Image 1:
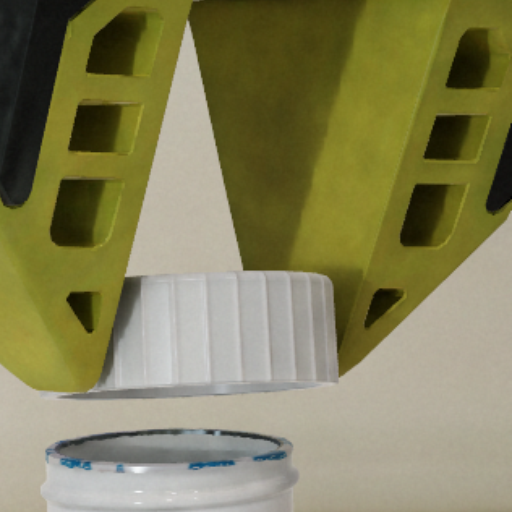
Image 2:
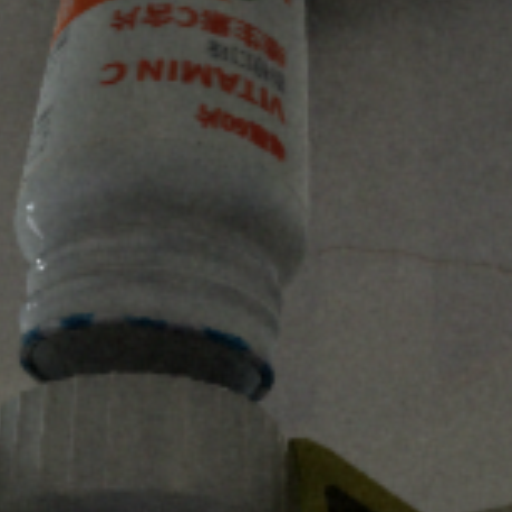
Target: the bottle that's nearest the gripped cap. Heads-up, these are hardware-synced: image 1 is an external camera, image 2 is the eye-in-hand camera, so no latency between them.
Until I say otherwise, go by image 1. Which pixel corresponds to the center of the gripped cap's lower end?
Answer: (189, 391)
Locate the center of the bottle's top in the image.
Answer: (169, 445)
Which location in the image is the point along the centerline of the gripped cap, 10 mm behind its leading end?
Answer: (185, 320)
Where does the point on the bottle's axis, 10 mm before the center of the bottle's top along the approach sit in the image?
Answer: (167, 375)
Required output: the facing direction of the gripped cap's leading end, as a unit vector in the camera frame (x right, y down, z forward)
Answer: [0.05, 1.00, -0.06]
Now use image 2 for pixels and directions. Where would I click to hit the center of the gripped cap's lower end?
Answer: (133, 446)
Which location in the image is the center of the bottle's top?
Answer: (145, 376)
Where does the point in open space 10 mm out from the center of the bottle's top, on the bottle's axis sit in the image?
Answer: (136, 446)
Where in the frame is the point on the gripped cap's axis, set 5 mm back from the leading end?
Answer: (132, 479)
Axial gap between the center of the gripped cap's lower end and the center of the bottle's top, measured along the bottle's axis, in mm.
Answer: 8 mm
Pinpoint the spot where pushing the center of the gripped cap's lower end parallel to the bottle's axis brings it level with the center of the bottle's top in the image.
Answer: (140, 391)
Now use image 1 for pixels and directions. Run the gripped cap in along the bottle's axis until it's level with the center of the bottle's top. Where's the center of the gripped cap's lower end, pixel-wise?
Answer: (190, 450)
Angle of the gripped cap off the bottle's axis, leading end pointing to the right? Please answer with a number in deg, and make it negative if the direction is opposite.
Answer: 1
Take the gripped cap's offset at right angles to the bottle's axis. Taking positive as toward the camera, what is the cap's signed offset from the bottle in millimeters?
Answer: +5 mm
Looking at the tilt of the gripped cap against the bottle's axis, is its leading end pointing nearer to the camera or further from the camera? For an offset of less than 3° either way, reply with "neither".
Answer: Nearer
